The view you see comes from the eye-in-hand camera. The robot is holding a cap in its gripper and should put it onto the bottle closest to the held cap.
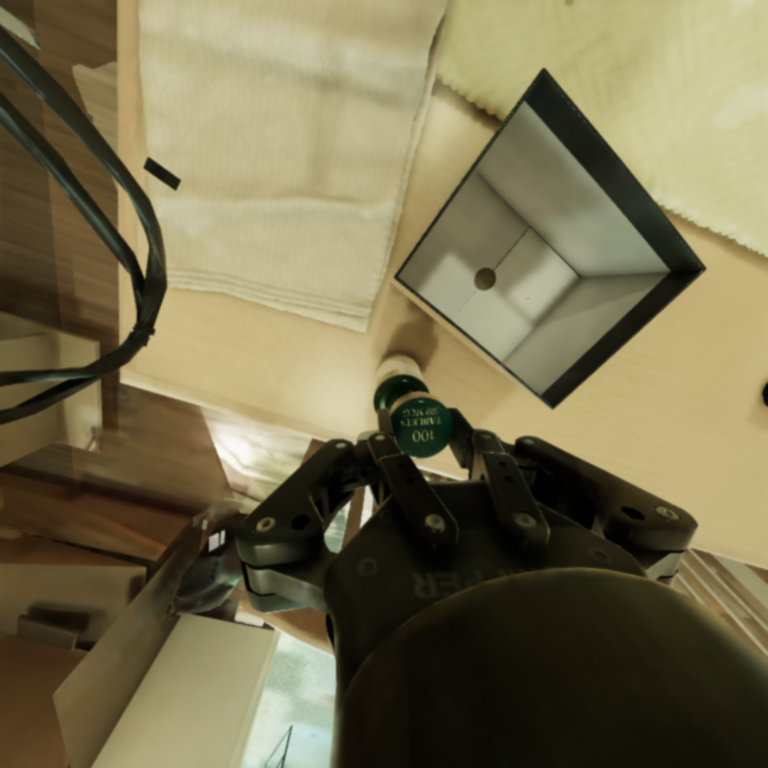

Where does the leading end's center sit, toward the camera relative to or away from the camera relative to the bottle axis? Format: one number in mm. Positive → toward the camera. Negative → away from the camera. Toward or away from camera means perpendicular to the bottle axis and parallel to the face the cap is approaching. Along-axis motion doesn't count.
11
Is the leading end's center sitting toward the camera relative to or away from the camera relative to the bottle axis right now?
toward
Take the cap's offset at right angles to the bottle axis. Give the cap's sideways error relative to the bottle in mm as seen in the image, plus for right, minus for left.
+9 mm
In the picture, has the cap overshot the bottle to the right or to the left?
It has overshot to the right.
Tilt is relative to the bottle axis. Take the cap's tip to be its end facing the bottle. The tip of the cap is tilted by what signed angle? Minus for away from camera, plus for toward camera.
-6°
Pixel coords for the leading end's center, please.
(417, 420)
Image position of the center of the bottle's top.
(404, 415)
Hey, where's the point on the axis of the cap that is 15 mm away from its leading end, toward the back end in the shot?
(421, 429)
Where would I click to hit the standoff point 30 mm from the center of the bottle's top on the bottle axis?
(407, 435)
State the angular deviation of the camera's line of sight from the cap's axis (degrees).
24°
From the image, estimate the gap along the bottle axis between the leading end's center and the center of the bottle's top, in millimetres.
32 mm
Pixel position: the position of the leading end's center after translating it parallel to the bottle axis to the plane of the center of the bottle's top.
(412, 400)
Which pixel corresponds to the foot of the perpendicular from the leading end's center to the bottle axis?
(407, 437)
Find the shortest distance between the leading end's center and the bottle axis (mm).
14 mm
